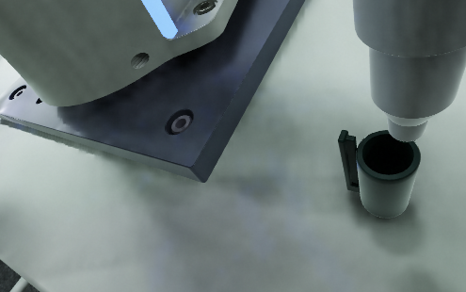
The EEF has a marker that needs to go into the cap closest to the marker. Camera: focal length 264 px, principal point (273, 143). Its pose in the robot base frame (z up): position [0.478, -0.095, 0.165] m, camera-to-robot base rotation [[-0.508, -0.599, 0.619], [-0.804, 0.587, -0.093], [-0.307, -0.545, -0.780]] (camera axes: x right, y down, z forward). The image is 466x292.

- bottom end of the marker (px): (404, 139)
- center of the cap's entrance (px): (387, 153)
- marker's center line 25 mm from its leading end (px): (417, 45)
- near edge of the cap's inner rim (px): (384, 174)
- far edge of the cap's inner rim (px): (389, 134)
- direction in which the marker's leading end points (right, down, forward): [0.30, 0.56, 0.77]
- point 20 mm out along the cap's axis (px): (389, 109)
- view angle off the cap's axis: 31°
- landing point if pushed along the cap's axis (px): (399, 174)
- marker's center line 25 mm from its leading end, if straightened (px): (417, 46)
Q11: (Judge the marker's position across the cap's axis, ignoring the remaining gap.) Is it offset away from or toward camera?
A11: Toward
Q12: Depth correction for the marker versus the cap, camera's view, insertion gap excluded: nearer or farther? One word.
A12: farther
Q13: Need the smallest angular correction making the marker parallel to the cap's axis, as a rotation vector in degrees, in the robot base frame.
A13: [-1, -1, 0]
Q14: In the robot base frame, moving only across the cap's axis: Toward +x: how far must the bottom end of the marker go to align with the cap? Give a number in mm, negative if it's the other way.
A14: +6.9
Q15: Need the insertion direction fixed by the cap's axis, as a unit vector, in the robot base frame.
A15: [0.00, 0.00, -1.00]
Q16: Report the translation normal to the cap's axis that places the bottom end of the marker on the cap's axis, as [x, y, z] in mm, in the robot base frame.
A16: [6.9, -2.5, 0.0]
